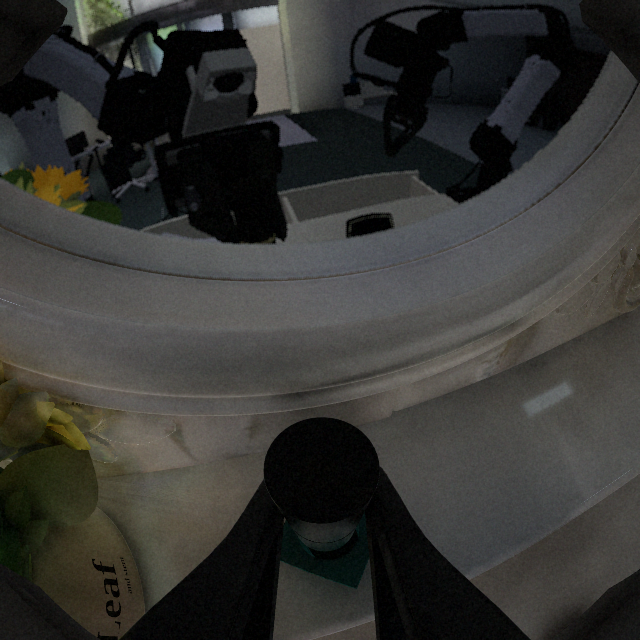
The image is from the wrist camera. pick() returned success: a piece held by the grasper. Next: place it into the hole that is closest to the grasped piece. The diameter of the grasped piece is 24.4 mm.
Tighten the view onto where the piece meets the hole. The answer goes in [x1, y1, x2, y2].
[240, 440, 390, 590]
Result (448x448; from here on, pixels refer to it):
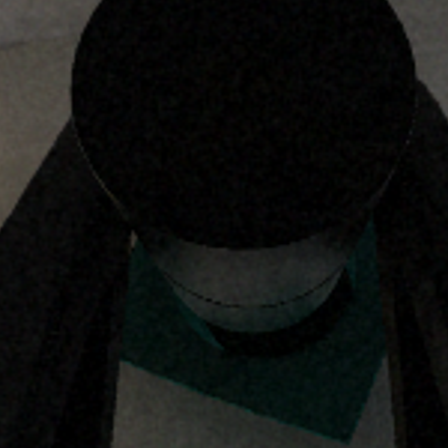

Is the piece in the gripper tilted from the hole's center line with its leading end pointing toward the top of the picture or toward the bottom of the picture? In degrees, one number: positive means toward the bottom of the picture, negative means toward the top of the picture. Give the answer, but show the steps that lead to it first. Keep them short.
Leading end at (253, 249)
50 mm back along its center line: (248, 163)
If it were straight, that would be at (210, 164)
The difference has a component of 0.8 px toward the top of the picture
At about 10.16 px/mm, that's 0.8 / 10.16 = 0.1 mm
Its top leans asin(0.1 / 50) = 0° that way
Final answer: 0

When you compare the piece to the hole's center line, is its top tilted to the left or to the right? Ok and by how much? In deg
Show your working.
Leading end at (253, 249)
50 mm back along its center line: (248, 163)
If it were straight, that would be at (210, 164)
The difference has a component of 37.4 px to the right
At about 10.95 px/mm, that's 37.4 / 10.95 = 3.4 mm
Its top leans asin(3.4 / 50) = 4° that way, so its leading end points to the left
Final answer: 4° right

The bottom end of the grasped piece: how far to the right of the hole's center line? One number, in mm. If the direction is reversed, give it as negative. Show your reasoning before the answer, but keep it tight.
Leading end at (253, 249), hole at (262, 271)
Gap along the axis ≈ 1.0 mm
Pushed straight in, it lands at (254, 250)
Its miss has a component of 8.6 px to the left
Scale that way ≈ 7.3 px/mm
Offset = 8.6 / 7.3 = 1.2 mm
Final answer: -1.2

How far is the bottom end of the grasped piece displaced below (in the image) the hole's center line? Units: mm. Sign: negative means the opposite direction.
-3.2

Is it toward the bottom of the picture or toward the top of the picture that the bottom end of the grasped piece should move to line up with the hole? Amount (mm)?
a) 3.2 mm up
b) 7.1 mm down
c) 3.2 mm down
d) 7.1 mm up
c

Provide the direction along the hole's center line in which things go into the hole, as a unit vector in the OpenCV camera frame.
[0.09, 0.71, 0.70]

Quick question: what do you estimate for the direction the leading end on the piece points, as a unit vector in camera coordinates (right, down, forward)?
[0.02, 0.71, 0.70]

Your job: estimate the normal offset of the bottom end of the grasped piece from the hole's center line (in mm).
3.4
